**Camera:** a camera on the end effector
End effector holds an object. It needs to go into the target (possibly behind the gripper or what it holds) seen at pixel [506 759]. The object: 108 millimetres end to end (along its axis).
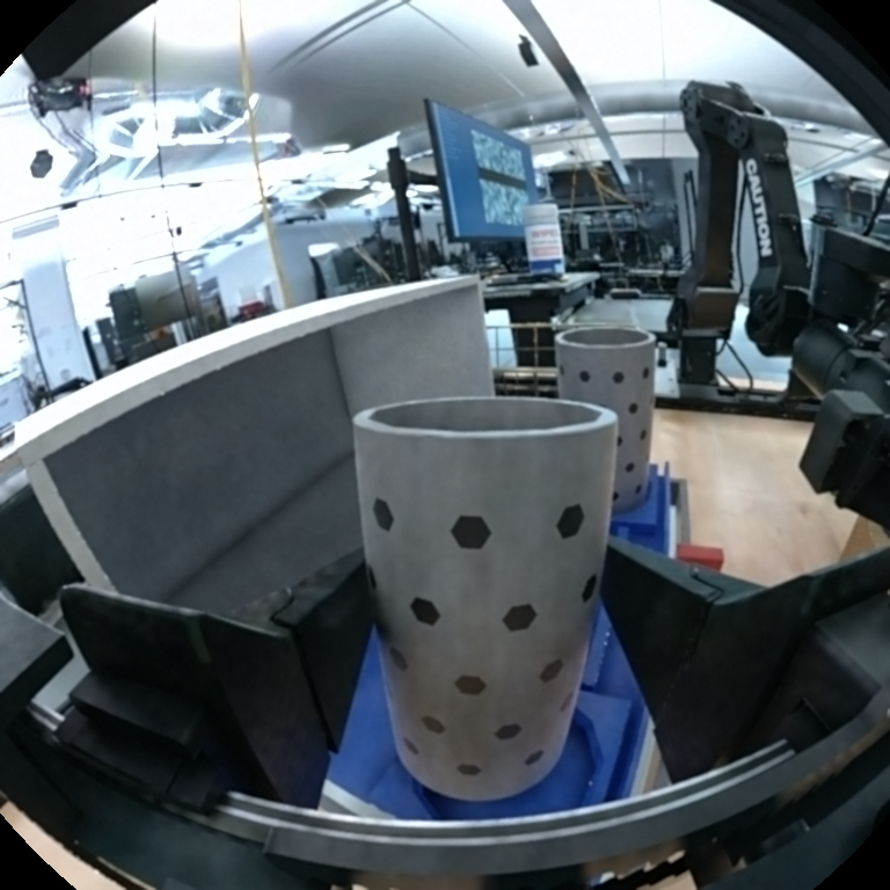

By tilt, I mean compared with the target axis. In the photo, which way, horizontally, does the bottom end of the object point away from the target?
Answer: Left
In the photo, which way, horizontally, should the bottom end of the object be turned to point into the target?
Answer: Right
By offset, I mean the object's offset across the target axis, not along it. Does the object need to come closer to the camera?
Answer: Yes.
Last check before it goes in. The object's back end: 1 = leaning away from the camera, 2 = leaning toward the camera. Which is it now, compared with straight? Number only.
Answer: 1
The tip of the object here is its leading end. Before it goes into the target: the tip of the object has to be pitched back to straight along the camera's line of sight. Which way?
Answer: Away from the lens
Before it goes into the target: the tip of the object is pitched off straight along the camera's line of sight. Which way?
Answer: Toward the lens
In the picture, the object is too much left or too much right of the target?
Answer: Too much left
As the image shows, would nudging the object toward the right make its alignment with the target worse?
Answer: No
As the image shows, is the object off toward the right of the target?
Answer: No
